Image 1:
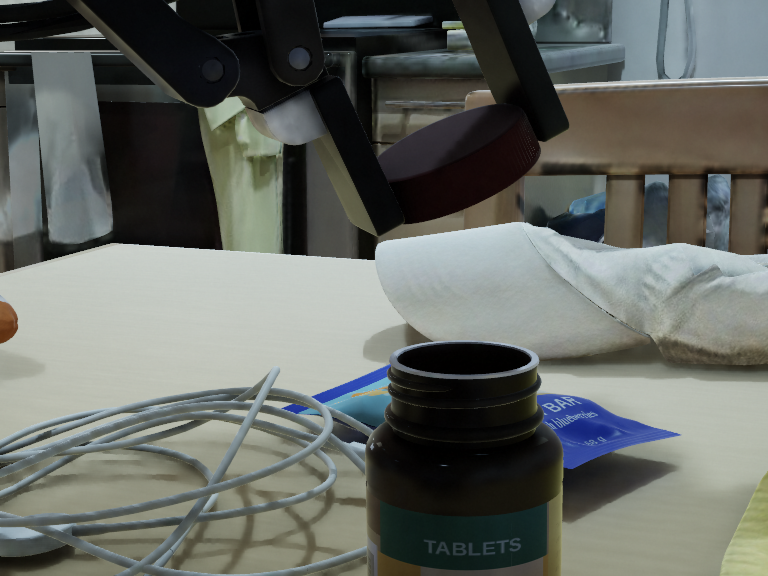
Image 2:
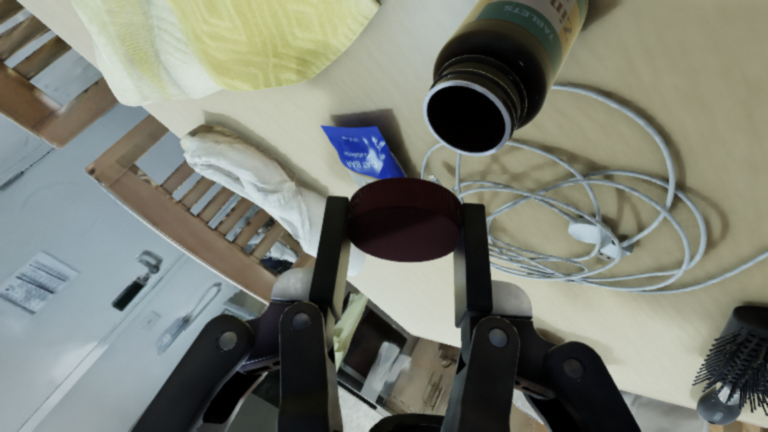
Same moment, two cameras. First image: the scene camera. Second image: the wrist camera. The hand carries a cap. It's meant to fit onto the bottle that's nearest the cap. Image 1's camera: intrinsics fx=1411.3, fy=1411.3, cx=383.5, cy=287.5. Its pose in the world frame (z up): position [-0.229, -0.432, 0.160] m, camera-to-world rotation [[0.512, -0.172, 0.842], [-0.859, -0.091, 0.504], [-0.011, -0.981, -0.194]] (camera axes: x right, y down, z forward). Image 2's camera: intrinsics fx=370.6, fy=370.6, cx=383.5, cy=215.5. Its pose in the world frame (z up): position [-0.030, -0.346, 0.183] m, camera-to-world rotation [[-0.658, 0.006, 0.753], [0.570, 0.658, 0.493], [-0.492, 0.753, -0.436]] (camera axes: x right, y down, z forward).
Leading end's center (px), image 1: (460, 181)
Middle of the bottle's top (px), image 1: (464, 357)
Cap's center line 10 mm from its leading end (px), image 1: (443, 144)
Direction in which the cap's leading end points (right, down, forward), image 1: [0.40, 0.85, 0.34]
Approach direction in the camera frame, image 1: [0.01, 0.98, 0.19]
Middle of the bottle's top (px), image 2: (464, 121)
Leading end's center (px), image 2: (405, 212)
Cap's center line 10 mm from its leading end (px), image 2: (403, 236)
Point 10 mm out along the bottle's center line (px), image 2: (453, 139)
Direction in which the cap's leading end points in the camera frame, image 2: [0.08, -0.84, 0.53]
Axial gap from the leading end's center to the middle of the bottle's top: 39.9 mm
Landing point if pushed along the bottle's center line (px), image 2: (450, 139)
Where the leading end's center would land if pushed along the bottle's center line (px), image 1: (460, 345)

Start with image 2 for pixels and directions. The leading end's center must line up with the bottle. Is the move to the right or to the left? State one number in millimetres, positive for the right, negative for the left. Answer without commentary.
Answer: 0.9

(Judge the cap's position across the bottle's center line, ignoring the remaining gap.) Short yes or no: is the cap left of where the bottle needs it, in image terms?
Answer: Yes

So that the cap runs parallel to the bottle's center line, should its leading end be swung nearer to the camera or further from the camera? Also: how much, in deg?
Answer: 8° nearer

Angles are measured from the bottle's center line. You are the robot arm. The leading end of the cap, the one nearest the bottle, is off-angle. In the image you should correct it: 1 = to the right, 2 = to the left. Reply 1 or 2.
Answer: 1

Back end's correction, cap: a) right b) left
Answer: b

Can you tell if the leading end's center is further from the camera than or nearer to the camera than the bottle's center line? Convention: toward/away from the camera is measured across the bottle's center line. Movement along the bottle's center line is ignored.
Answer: Further

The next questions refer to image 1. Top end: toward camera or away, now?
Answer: toward

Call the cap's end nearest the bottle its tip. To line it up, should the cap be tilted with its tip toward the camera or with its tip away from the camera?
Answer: Tilt it 12° with its tip toward the camera.
